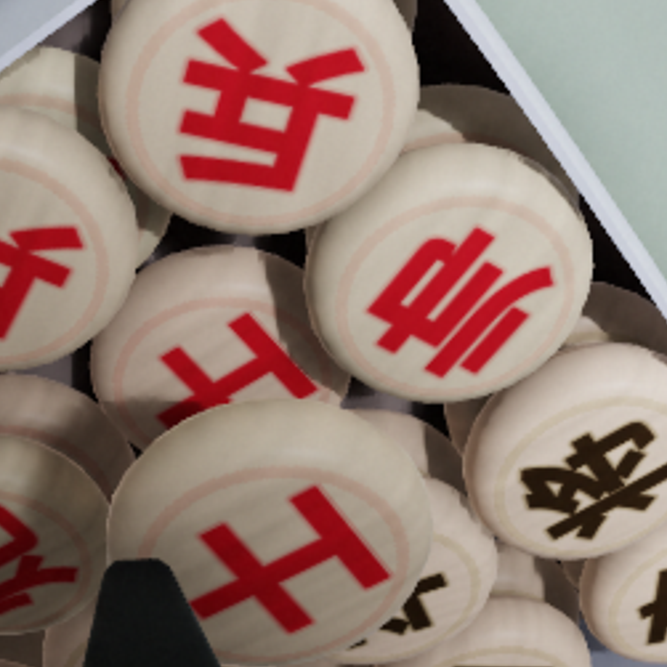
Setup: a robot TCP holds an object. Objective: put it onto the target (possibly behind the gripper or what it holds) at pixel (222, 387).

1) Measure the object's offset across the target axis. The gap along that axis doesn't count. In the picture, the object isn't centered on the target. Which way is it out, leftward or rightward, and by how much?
Rightward, 3.4 mm
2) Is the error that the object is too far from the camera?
No
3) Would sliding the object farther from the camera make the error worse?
No
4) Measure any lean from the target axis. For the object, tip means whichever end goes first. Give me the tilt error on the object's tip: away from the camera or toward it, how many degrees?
Away from the camera, 3.1°
